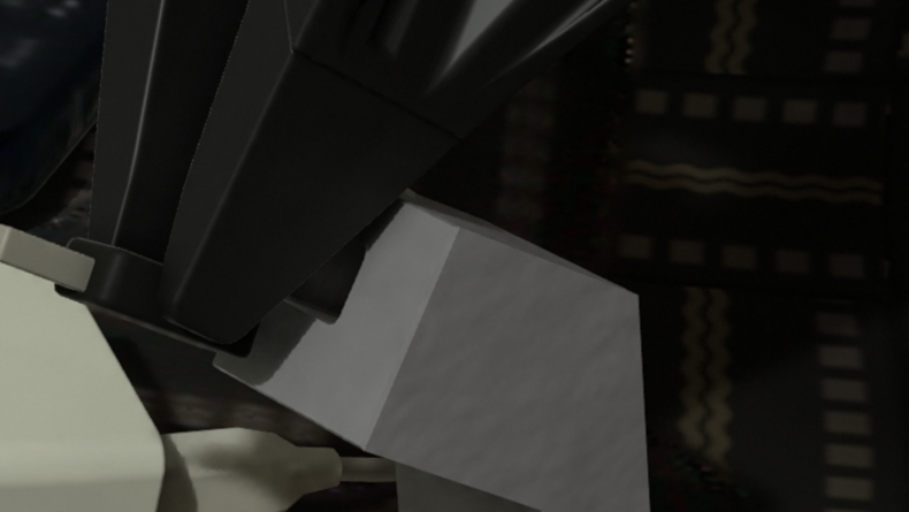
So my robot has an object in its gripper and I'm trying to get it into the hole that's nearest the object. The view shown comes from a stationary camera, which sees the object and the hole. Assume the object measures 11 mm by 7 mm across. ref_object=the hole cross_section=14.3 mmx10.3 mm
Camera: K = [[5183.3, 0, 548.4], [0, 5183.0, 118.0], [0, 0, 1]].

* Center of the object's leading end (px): (236, 327)
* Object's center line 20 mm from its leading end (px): (108, 279)
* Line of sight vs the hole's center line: 51°
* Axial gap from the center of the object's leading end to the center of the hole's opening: 6.2 mm
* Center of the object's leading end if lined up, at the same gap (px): (279, 255)
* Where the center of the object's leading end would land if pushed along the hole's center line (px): (274, 340)
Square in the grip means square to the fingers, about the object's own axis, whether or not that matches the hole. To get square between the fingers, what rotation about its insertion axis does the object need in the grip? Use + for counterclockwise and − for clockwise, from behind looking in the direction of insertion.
-2°
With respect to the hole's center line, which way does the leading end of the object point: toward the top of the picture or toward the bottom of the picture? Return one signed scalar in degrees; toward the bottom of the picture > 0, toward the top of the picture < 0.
1
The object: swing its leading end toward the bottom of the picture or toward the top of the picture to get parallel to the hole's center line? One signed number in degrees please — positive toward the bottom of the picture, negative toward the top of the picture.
-1
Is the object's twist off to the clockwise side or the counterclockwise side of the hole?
counterclockwise
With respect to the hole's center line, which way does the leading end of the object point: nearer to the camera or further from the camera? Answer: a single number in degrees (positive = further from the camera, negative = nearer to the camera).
0
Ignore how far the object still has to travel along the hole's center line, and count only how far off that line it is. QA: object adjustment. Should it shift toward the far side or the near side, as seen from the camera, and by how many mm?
Near side, 3.0 mm
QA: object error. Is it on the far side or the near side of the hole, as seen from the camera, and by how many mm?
Far side, 3.0 mm
